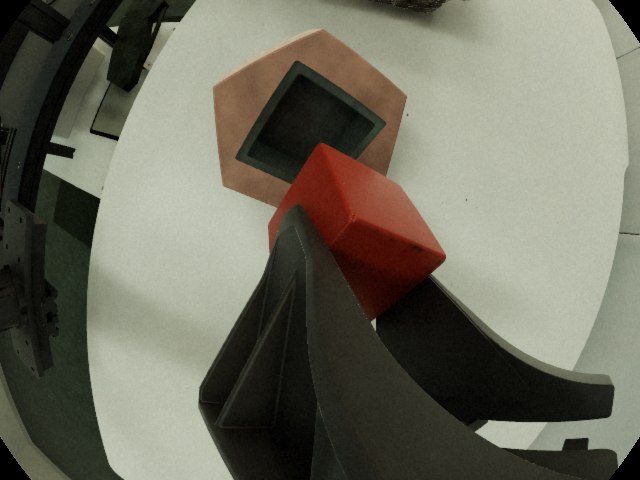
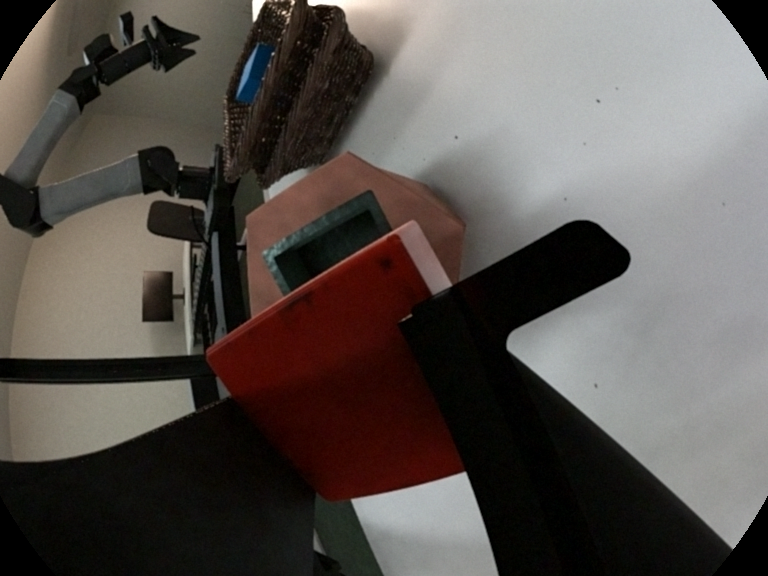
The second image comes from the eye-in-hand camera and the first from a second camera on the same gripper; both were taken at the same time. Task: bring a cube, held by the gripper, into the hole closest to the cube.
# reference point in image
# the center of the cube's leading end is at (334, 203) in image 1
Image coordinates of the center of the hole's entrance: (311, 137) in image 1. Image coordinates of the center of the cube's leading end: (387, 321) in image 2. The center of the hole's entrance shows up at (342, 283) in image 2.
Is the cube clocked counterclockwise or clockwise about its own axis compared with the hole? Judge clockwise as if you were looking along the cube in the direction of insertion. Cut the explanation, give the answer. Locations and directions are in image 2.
Counterclockwise

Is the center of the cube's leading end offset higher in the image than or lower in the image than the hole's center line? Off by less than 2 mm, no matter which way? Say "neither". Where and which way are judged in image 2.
Lower

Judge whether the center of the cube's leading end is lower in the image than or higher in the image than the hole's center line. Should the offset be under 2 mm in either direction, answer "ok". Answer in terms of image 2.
Lower
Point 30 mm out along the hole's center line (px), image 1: (322, 164)
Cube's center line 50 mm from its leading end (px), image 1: (363, 287)
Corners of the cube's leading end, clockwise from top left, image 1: (319, 140), (400, 185), (344, 248), (266, 224)
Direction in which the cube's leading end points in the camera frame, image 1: [-0.18, -0.70, 0.69]
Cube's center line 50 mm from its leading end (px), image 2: (349, 415)
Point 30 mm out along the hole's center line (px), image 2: (319, 304)
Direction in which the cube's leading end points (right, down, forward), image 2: [0.16, -0.26, 0.95]
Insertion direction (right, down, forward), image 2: [0.15, -0.26, 0.95]
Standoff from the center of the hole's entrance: 29 mm
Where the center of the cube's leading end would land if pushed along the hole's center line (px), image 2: (396, 296)
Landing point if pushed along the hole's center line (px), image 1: (323, 173)
